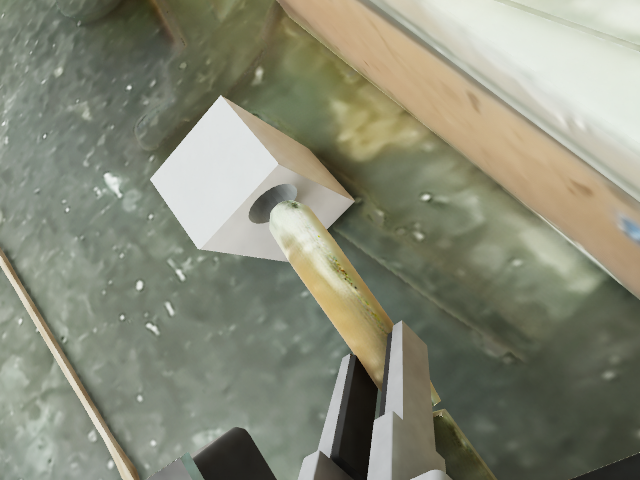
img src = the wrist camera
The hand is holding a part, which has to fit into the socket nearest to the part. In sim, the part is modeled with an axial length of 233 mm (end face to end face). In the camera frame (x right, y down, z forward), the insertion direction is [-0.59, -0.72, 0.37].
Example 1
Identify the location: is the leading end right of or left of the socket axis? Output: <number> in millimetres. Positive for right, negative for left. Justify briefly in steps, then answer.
Leading end at [282, 208], socket at [273, 204]
Gap along the axis ≈ 3.2 mm
Pushed straight in, it lands at [278, 203]
Its miss has a component of 4.7 px right
Scale that way ≈ 2.44 px/mm
Offset = 4.7 / 2.44 = 1.9 mm
Answer: +1.9

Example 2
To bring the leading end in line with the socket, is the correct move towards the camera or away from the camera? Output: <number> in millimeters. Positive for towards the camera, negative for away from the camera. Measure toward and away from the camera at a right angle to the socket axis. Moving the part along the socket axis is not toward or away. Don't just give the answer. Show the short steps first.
Leading end at [282, 208], socket at [273, 204]
Gap along the axis ≈ 3.2 mm
Pushed straight in, it lands at [278, 203]
Its miss has a component of 2.4 px away from the camera
Scale that way ≈ 1.15 px/mm
Offset = 2.4 / 1.15 = 2.1 mm
Answer: +2.1

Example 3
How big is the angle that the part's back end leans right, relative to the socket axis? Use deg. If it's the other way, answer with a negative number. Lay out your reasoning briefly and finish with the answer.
Leading end at [282, 208]
50 mm back along its center line: [350, 306]
If it were straight, that would be at [358, 301]
The difference has a component of 8.6 px left
At about 2.69 px/mm, that's 8.6 / 2.69 = 3.2 mm
Its back end leans asin(3.2 / 50) = 4° that way, so its leading end points right
Answer: -4
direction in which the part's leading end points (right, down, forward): [-0.54, -0.75, 0.38]
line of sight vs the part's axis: 62°
